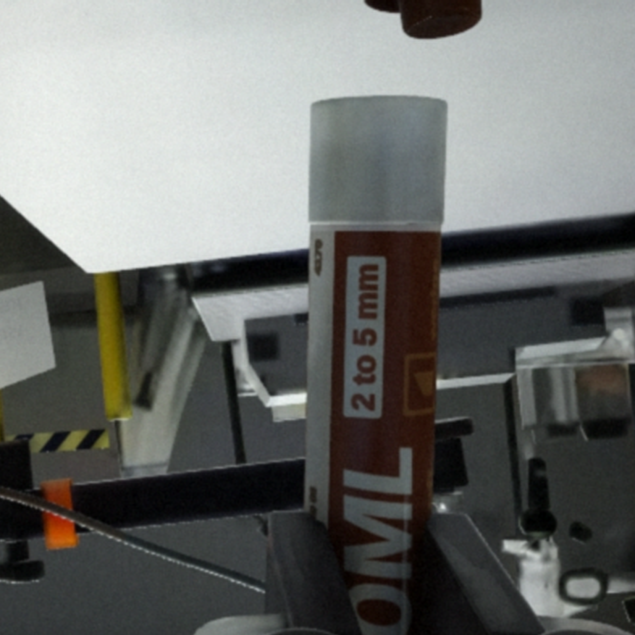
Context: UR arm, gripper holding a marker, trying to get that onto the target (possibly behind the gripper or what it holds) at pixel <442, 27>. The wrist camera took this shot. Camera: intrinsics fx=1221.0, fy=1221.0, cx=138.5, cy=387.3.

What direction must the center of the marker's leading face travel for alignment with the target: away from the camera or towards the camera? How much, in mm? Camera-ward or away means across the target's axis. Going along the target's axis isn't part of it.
Towards, 3.4 mm
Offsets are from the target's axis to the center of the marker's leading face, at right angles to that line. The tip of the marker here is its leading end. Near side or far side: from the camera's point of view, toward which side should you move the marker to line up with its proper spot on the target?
Near side
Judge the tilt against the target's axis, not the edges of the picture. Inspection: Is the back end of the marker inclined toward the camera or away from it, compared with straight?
The back end is inclined 8.2° away from the camera.
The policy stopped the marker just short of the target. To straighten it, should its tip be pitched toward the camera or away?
Its tip should be pitched away from the camera.
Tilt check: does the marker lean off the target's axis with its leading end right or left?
Right
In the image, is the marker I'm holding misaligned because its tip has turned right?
Yes
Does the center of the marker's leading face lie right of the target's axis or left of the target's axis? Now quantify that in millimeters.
Left, 9.1 mm
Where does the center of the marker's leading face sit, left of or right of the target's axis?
Left
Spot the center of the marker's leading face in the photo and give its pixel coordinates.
[378, 102]
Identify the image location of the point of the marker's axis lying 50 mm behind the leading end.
[368, 475]
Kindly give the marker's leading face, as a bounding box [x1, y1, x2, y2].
[310, 94, 447, 109]
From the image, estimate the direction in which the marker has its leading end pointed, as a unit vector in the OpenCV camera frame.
[0.00, -0.99, -0.12]
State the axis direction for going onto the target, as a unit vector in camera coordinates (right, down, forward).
[-0.10, -0.99, 0.05]
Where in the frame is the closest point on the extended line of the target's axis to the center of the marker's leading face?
[449, 84]
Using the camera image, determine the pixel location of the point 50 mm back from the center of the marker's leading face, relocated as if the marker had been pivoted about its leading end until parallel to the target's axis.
[420, 480]
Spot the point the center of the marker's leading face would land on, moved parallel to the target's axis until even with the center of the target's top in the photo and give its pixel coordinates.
[372, 48]
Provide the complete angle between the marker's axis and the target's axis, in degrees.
11.6°
